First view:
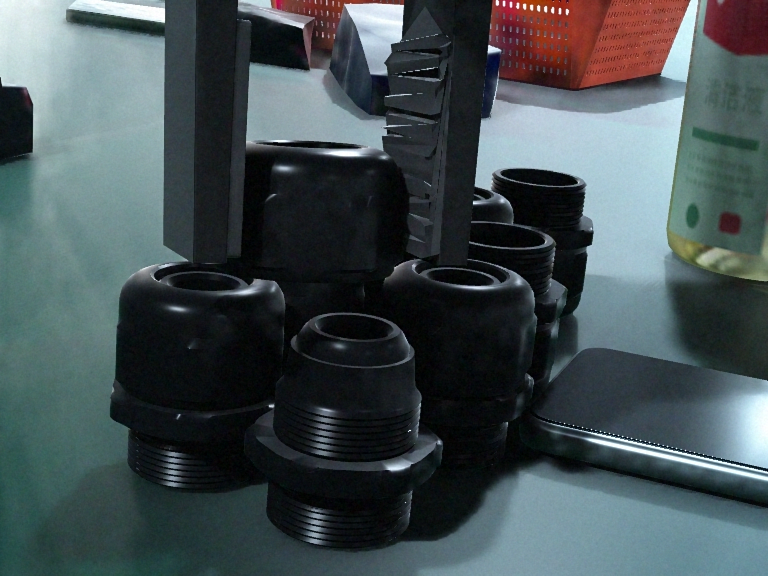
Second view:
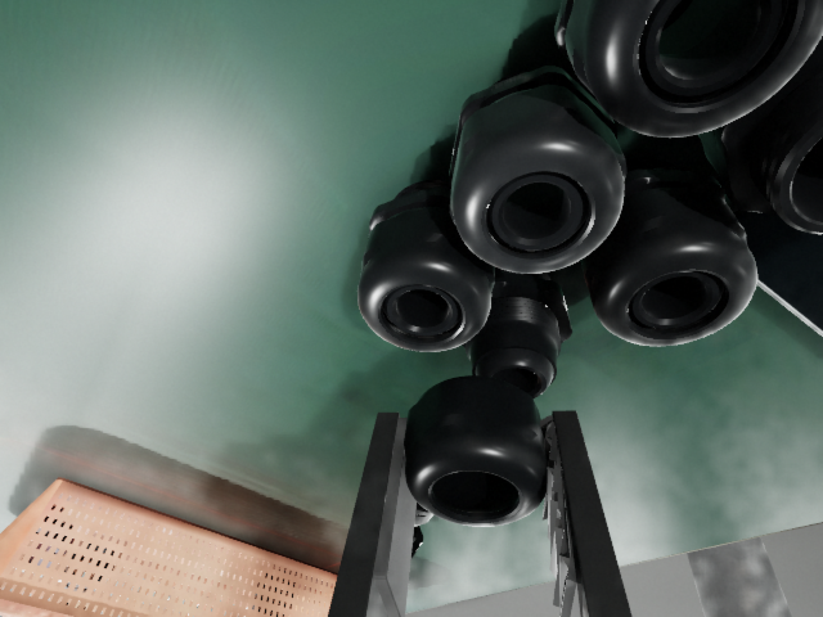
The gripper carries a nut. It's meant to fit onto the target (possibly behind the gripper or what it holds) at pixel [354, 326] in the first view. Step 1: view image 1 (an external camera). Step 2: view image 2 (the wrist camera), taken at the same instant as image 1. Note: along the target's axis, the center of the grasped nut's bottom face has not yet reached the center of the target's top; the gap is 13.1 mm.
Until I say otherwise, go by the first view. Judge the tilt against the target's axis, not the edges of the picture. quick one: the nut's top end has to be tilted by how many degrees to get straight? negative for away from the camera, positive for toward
+7°

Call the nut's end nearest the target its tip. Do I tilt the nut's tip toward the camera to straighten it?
No.

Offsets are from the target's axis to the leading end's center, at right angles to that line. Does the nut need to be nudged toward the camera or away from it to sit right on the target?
Away from it

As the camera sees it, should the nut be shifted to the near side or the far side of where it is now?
the far side
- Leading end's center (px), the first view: [304, 269]
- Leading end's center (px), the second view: [475, 418]
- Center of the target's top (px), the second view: [514, 384]
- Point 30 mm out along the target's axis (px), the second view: [519, 472]
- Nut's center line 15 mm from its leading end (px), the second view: [475, 460]
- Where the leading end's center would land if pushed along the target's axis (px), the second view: [476, 383]
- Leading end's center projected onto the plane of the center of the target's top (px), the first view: [300, 327]

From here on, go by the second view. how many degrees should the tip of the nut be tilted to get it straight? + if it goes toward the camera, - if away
+7°

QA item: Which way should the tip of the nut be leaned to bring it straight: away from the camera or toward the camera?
The tip should be leaned 7° toward the camera.
